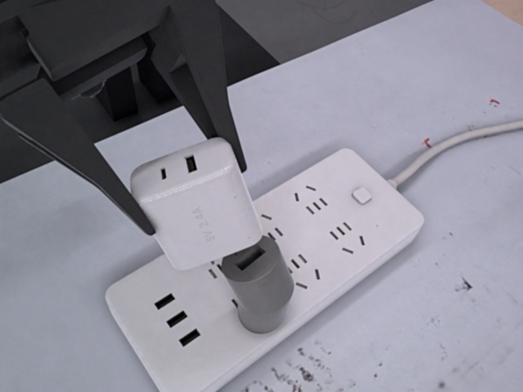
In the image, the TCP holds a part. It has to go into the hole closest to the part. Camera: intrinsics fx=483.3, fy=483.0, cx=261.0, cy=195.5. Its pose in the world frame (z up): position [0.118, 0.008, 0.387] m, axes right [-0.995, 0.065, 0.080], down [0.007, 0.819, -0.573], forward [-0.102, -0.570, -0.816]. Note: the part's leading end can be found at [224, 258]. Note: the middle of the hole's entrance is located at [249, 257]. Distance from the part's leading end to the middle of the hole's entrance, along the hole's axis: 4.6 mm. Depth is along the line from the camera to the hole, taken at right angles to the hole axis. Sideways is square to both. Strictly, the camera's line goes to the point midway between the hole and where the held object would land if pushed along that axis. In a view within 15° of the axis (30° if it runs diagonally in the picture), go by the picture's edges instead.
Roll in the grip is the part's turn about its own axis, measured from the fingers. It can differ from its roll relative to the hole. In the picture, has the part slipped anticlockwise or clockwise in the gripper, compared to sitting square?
clockwise
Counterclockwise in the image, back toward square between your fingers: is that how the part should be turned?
Yes
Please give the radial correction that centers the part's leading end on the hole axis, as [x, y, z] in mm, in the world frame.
[-11.7, -1.1, 4.4]
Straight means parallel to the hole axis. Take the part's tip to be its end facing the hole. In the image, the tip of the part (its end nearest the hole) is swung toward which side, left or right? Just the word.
left
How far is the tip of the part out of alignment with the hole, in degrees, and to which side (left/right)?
2 degrees, left
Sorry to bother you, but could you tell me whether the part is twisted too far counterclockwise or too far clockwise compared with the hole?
Clockwise
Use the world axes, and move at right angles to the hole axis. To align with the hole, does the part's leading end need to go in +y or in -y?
-y
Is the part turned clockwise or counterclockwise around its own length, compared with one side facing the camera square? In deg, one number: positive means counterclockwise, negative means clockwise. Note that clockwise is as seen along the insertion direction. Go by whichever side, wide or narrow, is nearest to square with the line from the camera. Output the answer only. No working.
-8
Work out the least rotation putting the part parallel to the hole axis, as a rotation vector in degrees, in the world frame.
[3, 4, 0]
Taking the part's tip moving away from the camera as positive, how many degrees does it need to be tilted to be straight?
-4°
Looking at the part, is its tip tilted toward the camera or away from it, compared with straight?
away
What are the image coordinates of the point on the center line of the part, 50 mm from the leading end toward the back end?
[192, 192]
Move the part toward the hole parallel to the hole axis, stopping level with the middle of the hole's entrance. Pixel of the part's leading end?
[227, 263]
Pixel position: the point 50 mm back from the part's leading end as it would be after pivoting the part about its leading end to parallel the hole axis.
[186, 190]
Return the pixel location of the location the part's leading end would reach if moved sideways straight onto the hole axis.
[246, 251]
